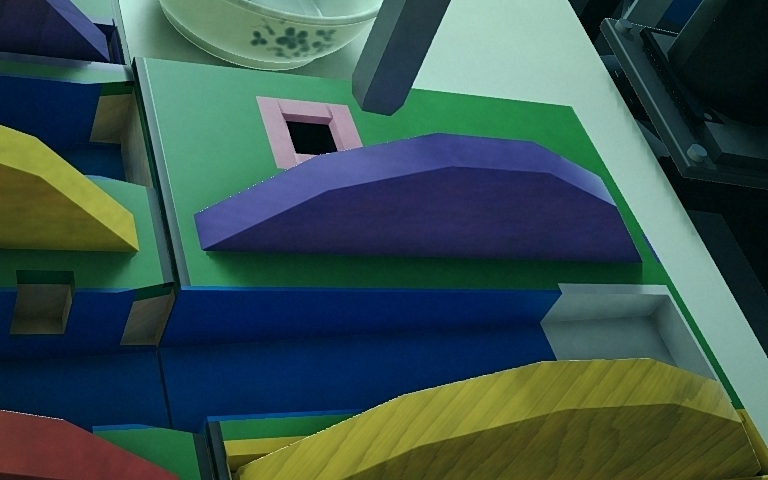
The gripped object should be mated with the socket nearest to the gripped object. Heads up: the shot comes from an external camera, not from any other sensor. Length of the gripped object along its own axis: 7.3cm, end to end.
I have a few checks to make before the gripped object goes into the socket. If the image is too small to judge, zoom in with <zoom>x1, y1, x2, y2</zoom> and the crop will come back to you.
<zoom>190, 0, 450, 260</zoom>
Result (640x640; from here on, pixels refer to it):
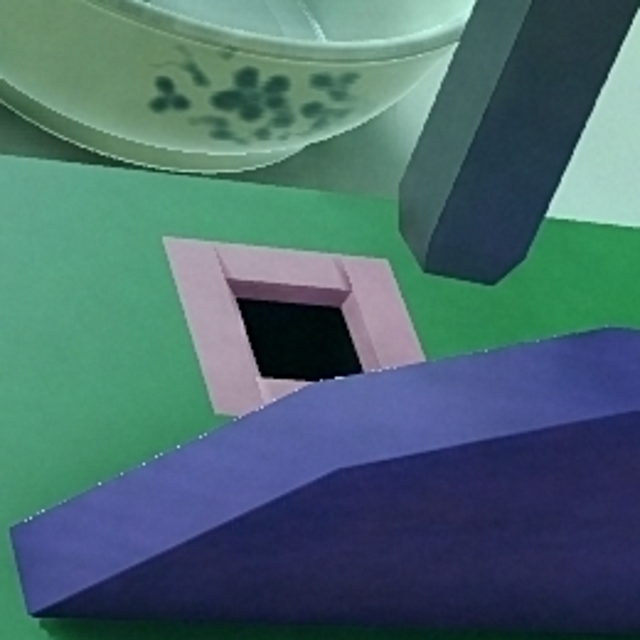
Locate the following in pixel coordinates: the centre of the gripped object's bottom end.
(445, 260)
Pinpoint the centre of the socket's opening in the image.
(305, 332)
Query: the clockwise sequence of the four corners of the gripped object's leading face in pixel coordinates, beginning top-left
(391, 228), (470, 244), (500, 291), (419, 276)
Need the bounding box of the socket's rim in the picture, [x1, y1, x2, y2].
[230, 282, 381, 383]
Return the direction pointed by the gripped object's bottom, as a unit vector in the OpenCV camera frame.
[-0.37, 0.78, 0.50]
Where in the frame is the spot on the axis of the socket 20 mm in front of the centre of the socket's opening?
(375, 172)
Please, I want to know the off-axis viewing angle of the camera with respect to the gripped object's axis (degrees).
67 deg
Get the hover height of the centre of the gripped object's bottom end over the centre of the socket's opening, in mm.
13.9 mm
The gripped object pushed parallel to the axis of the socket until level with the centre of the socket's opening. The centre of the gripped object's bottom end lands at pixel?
(394, 367)
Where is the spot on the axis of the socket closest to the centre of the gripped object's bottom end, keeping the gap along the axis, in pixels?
(353, 223)
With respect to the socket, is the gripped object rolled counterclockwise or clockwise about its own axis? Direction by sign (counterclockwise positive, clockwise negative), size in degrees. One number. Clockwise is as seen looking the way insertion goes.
-2
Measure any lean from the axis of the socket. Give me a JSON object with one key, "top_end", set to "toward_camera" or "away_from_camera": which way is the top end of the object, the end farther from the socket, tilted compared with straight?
{"top_end": "away_from_camera"}
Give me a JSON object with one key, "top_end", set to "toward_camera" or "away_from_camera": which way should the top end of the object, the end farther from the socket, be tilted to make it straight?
{"top_end": "toward_camera"}
